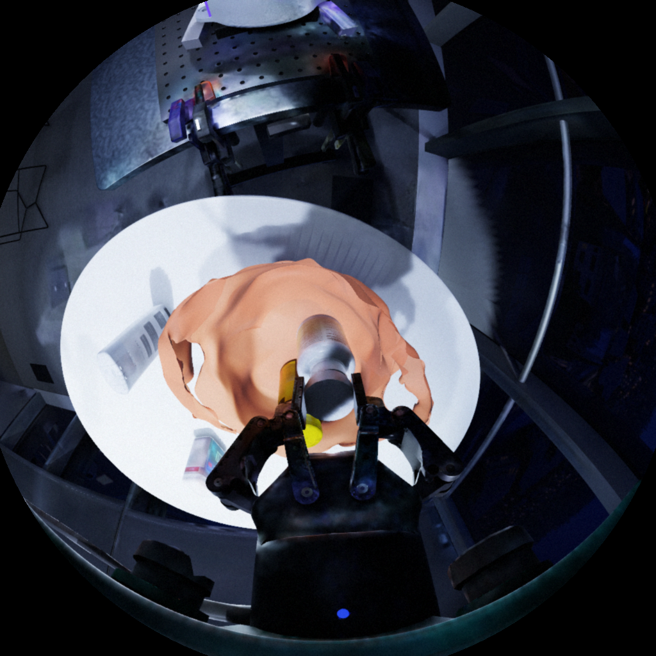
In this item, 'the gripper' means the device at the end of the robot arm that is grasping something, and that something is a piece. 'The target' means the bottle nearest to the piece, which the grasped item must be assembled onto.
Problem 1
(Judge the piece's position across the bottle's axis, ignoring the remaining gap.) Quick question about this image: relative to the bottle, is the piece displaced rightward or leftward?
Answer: It's displaced leftward.

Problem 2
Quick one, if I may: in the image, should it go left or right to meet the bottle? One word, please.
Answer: right

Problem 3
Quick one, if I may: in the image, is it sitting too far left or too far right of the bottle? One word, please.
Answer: left

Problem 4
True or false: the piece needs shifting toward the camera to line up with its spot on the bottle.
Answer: False

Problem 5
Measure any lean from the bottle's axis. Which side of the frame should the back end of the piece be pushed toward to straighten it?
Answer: Right

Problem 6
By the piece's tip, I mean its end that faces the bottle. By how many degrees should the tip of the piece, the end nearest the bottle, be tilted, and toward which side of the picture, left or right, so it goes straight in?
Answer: 4.2° to the left

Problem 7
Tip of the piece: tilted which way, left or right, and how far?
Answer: 4.2° to the right

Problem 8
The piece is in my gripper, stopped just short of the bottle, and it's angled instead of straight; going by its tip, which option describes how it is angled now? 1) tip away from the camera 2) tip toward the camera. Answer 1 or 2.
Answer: 1

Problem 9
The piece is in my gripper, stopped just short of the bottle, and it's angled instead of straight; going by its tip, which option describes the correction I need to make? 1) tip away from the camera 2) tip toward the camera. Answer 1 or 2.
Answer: 2

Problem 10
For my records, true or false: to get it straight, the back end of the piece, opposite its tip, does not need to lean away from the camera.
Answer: False
